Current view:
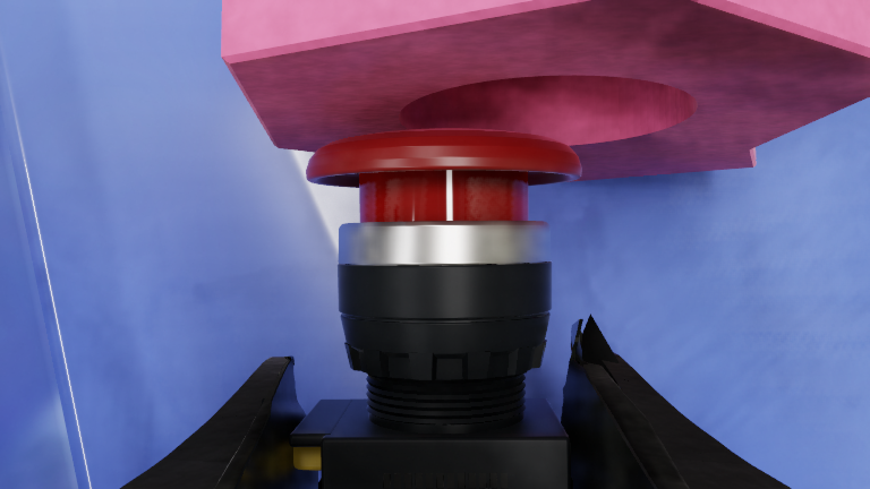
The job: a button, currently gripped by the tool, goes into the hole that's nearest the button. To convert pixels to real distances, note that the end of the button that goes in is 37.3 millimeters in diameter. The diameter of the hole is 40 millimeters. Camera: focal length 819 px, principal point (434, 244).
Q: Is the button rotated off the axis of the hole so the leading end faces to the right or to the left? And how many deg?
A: 0°
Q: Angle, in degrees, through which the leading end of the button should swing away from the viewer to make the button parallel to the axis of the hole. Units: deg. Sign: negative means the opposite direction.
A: 5
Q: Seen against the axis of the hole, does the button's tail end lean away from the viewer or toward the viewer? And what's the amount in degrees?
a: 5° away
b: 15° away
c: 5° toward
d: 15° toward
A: a
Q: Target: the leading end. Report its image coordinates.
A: (443, 135)
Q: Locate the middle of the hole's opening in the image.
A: (544, 117)
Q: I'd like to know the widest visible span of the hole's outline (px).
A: 298 px
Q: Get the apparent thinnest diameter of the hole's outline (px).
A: 71 px
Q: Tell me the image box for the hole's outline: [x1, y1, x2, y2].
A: [398, 75, 696, 147]
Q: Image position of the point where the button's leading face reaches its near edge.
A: (434, 118)
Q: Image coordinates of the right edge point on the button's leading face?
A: (557, 132)
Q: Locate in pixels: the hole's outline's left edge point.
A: (399, 121)
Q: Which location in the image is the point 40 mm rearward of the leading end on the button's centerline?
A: (446, 426)
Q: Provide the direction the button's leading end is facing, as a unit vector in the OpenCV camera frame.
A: [-0.01, -1.00, -0.01]
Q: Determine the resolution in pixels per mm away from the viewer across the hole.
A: 1.8
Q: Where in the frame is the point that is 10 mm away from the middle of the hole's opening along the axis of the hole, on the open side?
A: (545, 189)
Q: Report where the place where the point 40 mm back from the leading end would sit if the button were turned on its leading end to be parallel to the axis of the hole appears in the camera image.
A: (445, 431)
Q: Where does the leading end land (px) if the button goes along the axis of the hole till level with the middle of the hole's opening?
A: (442, 118)
